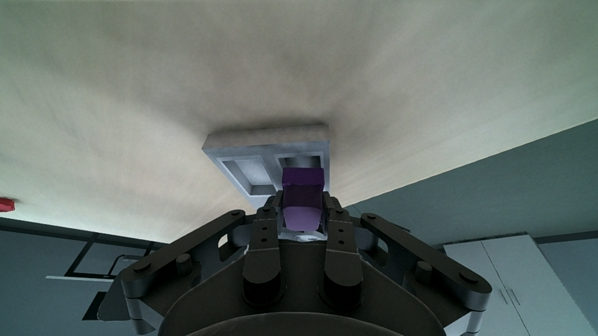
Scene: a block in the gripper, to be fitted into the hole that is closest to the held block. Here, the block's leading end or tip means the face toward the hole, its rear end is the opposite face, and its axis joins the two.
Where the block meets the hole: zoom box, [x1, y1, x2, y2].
[250, 160, 350, 260]
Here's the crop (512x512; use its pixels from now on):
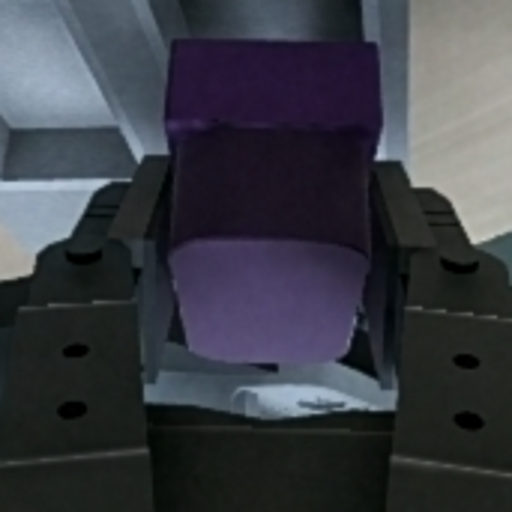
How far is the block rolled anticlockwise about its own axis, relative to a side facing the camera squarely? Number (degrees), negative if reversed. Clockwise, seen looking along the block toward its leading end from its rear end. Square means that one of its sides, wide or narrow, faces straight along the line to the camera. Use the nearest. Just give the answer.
0
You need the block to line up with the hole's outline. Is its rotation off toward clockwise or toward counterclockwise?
It's off toward clockwise.
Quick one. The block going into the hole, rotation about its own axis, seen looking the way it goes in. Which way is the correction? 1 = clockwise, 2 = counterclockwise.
2
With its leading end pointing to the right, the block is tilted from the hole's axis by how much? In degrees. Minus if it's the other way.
-1
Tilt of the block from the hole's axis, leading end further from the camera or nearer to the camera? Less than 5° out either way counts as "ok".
ok
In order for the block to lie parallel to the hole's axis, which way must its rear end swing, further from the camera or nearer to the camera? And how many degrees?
0°
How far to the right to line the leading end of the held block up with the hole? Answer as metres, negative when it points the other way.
0.000
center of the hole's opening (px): (275, 94)
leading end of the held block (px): (271, 137)
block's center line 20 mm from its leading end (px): (269, 241)
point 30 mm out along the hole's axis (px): (269, 248)
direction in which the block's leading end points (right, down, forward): [0.03, -0.82, 0.57]
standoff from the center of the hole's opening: 0.008 m
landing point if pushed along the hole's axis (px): (273, 98)
